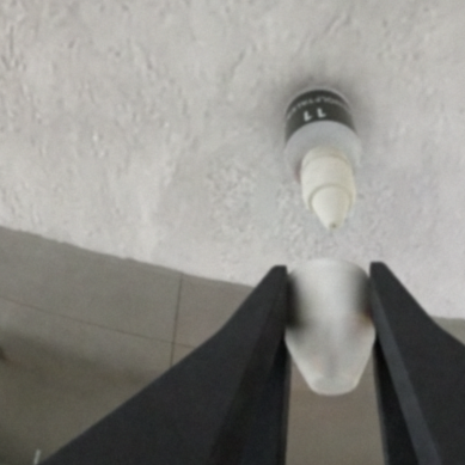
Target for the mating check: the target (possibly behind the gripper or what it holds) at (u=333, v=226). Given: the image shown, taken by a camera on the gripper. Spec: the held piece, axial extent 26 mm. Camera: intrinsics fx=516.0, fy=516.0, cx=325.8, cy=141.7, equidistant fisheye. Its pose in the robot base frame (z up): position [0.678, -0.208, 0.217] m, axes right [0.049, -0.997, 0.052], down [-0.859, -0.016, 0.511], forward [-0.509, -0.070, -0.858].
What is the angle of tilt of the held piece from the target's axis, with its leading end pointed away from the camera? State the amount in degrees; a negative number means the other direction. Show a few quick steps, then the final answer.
Leading end at (326, 285)
20 mm back along its center line: (332, 362)
If it were straight, that would be at (332, 357)
The difference has a component of 4.2 px away from the camera
At about 2.82 px/mm, that's 4.2 / 2.82 = 1.5 mm
Its tail end leans asin(1.5 / 20) = 4° that way, so its leading end points towards the camera
=> -4
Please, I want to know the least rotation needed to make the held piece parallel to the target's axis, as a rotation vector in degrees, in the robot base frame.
[0, 4, 0]
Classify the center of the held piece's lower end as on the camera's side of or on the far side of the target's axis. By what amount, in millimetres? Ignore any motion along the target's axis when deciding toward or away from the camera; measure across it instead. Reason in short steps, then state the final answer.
Leading end at (326, 285), target at (333, 226)
Gap along the axis ≈ 12.4 mm
Pushed straight on, it lands at (324, 248)
Its miss has a component of 21.6 px away from the camera
Scale that way ≈ 3.13 px/mm
Offset = 21.6 / 3.13 = 6.9 mm
=> far side, 6.9 mm
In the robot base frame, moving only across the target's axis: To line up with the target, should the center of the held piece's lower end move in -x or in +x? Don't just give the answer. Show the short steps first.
Move right ≈ 2.8 mm, along [0.12, -0.99, 0.00]
Move away from the camera ≈ -6.9 mm, along [-0.99, -0.12, 0.00]
x: 2.8 × 0.12 + -6.9 × -0.99 = 7.2 mm
=> +x
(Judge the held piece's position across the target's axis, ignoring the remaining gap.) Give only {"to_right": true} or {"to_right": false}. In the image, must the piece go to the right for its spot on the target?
{"to_right": true}
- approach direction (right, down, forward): [-0.05, -0.51, 0.86]
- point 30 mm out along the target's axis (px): (344, 326)
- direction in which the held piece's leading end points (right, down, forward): [-0.05, -0.57, 0.82]
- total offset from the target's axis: 7.4 mm
